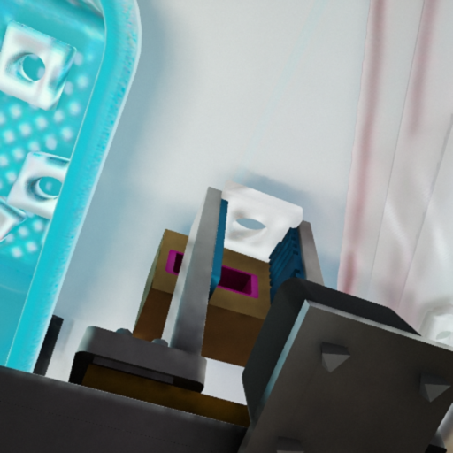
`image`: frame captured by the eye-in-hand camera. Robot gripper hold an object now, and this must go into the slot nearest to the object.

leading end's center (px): (237, 247)
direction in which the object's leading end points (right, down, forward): [-0.34, 0.67, 0.66]
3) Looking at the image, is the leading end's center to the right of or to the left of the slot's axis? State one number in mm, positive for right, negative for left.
4.0
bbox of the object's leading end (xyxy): [204, 230, 269, 264]
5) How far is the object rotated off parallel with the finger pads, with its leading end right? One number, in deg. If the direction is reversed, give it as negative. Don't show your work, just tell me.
0.4
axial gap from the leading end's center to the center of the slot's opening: 18.0 mm
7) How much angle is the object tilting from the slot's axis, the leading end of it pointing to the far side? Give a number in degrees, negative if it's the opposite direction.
6.4
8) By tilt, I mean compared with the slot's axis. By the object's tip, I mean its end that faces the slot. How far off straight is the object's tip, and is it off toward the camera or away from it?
6.4°, away from the camera
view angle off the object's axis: 46.8°
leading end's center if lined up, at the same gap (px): (228, 245)
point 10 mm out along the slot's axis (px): (221, 258)
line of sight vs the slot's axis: 48.1°
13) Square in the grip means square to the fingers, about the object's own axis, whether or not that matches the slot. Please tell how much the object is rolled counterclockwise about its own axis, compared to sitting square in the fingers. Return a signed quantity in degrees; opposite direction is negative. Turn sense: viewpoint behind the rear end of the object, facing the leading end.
-1.5
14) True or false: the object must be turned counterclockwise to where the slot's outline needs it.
True
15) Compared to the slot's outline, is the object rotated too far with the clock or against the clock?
with
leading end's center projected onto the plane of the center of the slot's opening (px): (223, 274)
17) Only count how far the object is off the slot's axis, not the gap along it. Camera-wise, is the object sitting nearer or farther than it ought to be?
farther
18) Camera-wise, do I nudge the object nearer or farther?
nearer
